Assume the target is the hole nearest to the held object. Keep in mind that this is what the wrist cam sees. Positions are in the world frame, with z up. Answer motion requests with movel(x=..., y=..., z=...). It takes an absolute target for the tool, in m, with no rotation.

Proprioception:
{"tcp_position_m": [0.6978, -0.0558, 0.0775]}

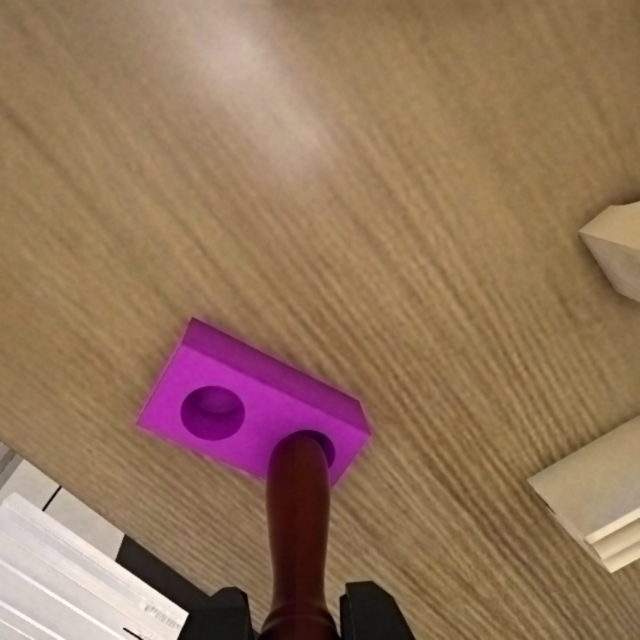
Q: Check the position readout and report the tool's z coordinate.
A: 0.0775 m
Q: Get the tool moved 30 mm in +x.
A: movel(x=0.7278, y=-0.0558, z=0.0775)
